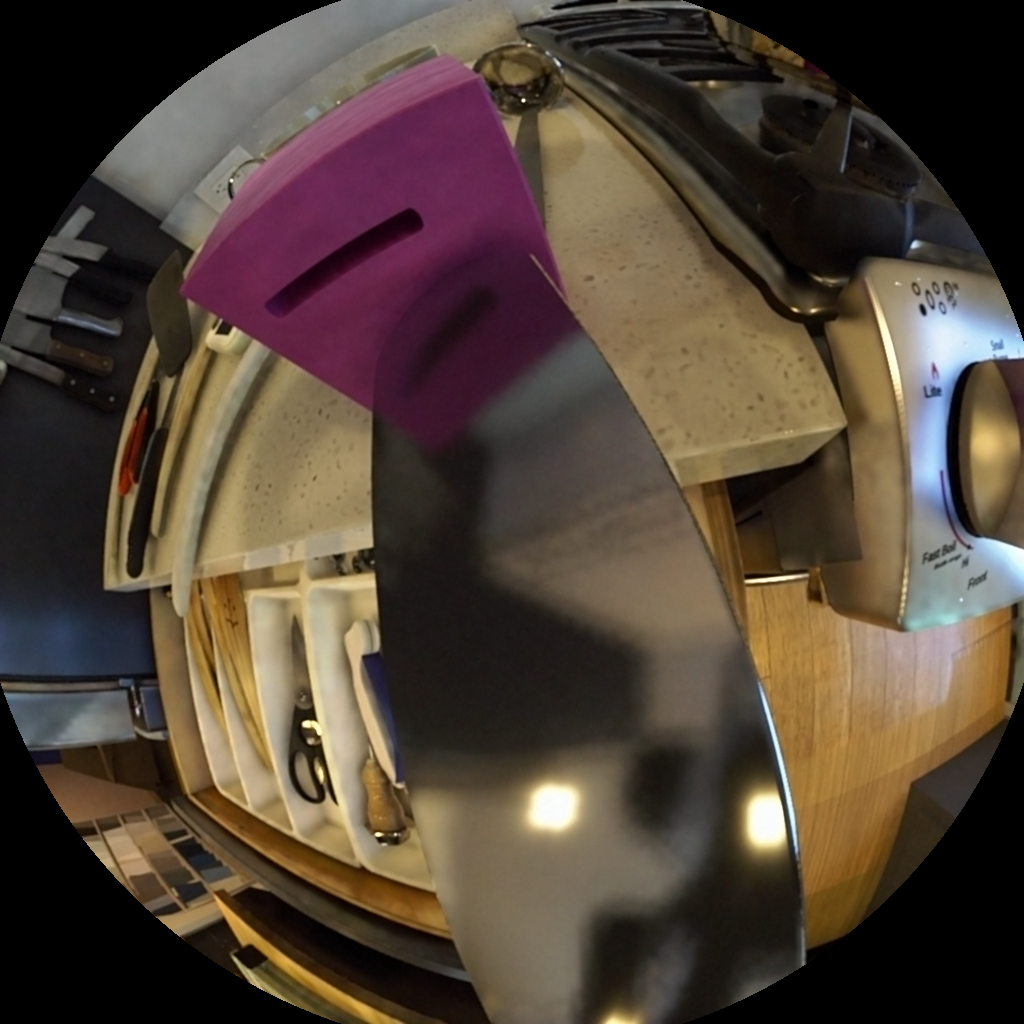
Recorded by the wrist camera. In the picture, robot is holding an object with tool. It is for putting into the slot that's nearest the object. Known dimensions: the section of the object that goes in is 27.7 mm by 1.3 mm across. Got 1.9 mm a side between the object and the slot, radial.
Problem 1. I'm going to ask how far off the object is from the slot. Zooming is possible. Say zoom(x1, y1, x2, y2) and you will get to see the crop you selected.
zoom(260, 120, 840, 700)
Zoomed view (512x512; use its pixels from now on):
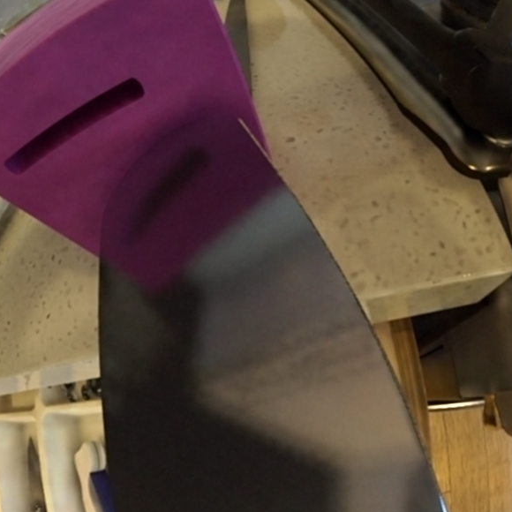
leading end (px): [159, 143]

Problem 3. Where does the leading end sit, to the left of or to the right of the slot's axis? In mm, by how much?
right, 16.8 mm

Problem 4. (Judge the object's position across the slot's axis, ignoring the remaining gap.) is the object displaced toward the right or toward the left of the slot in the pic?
toward the right
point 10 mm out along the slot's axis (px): [62, 162]
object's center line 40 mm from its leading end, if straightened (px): [200, 365]
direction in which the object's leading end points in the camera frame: [-0.21, -0.85, 0.48]
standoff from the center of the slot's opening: 6.5 mm

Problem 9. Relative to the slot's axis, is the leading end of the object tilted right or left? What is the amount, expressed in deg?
right, 3 deg

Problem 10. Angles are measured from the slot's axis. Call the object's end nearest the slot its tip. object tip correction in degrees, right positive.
-3
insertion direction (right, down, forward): [-0.21, -0.95, 0.24]
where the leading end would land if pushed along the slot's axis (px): [156, 123]

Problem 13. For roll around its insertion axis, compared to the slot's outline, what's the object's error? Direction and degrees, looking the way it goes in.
Counterclockwise 11°

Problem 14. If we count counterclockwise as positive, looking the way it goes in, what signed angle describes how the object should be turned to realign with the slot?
-11°
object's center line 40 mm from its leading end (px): [195, 330]
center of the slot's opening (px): [67, 128]

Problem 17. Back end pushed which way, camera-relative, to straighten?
Away from the camera.

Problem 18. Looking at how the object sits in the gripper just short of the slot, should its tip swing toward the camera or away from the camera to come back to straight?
Its tip should swing 14° toward the camera.
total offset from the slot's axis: 16.8 mm
